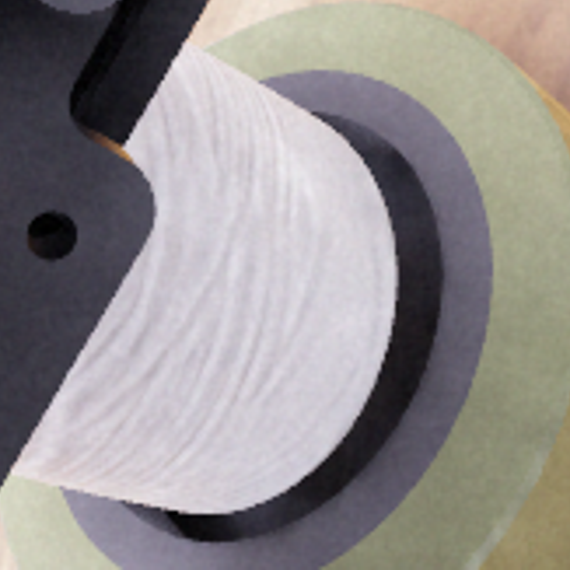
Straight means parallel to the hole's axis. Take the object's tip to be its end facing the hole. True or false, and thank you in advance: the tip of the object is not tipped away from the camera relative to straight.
False
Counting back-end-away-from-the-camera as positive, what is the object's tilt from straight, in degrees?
-2 degrees
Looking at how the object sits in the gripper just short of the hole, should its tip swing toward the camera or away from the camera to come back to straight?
Its tip should swing 2° toward the camera.
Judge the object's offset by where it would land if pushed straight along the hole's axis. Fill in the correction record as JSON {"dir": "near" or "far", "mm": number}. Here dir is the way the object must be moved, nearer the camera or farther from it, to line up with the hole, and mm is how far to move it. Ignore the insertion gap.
{"dir": "far", "mm": 2.7}
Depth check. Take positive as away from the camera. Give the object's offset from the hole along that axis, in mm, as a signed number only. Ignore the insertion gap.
-2.7
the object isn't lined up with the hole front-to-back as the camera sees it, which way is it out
forward, toward the camera
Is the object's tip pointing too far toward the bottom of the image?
No
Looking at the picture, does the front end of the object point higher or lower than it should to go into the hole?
higher
